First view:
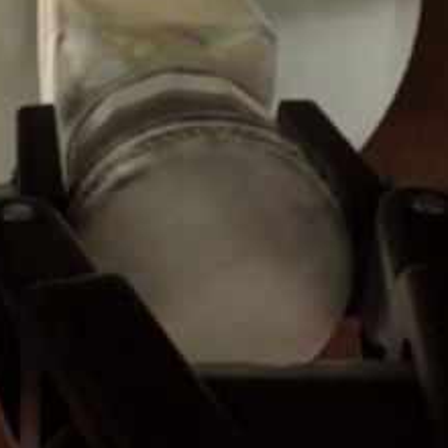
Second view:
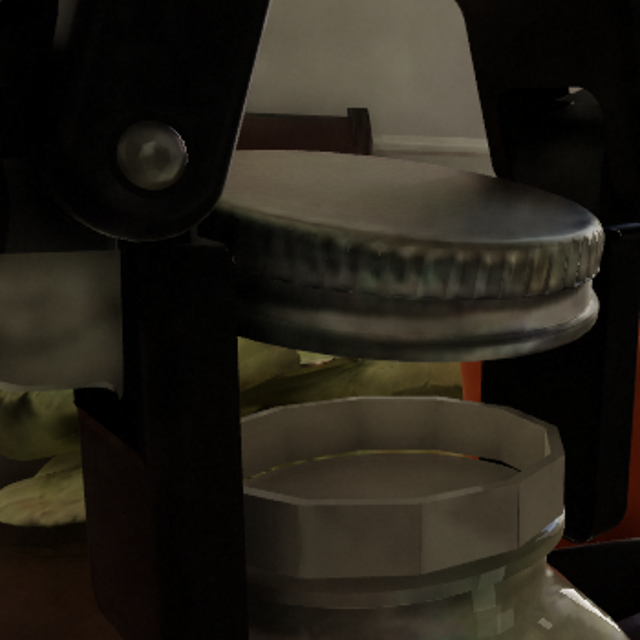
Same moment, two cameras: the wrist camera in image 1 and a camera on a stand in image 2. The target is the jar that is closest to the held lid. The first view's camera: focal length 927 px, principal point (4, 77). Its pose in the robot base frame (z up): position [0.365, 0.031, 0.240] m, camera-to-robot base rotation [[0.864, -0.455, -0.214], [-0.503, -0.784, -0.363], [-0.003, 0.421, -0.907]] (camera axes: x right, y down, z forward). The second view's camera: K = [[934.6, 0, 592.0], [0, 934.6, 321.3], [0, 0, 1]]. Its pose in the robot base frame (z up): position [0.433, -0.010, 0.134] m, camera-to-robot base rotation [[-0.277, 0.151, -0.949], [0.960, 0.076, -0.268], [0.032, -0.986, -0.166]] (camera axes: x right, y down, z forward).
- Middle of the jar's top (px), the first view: (180, 190)
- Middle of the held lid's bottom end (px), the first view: (196, 247)
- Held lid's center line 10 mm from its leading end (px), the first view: (209, 277)
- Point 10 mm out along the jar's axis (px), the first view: (190, 223)
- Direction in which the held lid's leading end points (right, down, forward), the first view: [0.01, -0.25, 0.97]
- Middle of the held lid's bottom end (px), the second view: (382, 286)
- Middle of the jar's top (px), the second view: (383, 440)
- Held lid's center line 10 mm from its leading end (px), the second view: (392, 190)
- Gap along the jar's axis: 16 mm
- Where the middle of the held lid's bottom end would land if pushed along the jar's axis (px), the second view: (383, 439)
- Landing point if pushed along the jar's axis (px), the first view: (178, 192)

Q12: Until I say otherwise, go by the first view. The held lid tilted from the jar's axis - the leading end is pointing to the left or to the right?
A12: Left

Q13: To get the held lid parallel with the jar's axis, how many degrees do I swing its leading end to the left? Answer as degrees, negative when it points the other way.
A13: -3

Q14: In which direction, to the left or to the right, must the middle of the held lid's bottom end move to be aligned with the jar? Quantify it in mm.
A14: 0 mm

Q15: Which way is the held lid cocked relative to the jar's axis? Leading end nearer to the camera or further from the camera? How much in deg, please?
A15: 10° further

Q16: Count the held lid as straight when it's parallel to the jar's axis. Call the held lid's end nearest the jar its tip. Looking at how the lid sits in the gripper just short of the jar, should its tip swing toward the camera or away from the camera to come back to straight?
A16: Its tip should swing 10° toward the camera.
